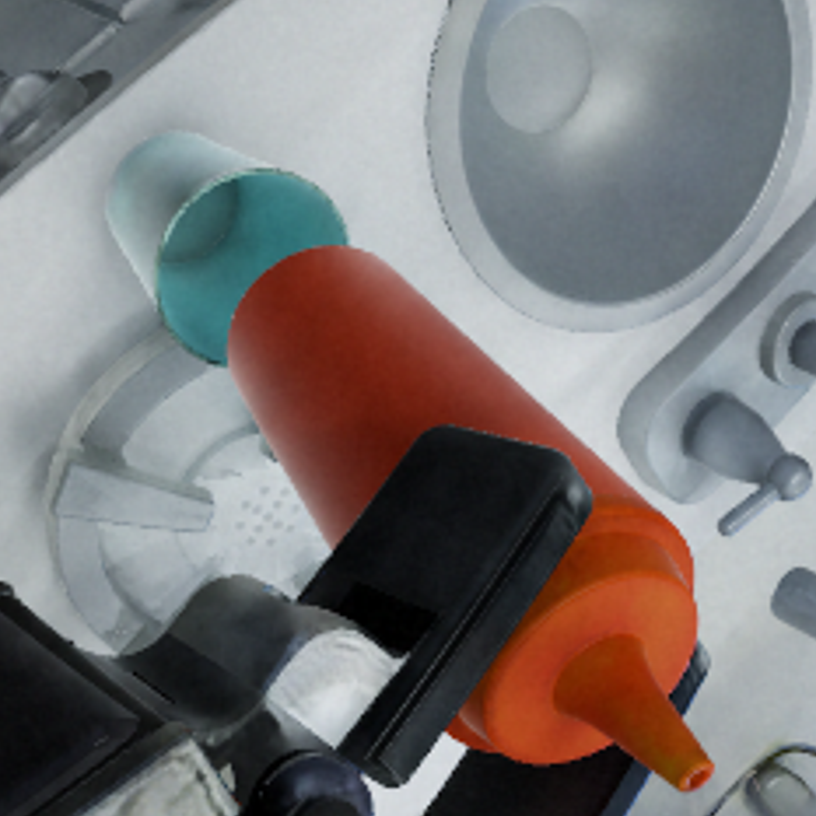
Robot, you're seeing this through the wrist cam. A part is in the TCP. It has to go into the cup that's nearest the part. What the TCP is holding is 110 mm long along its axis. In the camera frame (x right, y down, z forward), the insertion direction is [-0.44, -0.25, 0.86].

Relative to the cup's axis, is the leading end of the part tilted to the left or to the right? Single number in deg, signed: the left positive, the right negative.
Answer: -4

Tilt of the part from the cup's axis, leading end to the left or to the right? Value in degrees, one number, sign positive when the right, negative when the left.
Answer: 4

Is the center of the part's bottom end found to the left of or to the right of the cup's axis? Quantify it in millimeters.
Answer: 9.6 mm left

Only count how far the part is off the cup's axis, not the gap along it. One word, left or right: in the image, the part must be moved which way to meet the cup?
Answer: right

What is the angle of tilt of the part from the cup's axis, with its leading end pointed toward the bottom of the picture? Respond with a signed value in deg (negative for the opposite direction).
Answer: -3

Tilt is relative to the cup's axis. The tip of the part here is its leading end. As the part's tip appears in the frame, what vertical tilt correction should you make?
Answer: Tip tilted down

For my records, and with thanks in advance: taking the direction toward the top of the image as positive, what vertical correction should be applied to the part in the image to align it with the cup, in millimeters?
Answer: -8.8 mm

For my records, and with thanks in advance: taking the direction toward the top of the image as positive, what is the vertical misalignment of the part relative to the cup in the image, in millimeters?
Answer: +8.8 mm
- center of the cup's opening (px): (255, 272)
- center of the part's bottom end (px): (321, 336)
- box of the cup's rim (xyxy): [159, 174, 347, 364]
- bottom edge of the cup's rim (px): (259, 364)
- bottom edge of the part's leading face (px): (321, 422)
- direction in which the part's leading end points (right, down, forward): [-0.37, -0.31, 0.88]
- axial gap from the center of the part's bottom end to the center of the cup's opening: 60.6 mm
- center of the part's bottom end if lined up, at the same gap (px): (372, 373)
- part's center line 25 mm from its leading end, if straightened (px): (385, 393)
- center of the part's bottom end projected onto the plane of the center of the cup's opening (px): (213, 240)
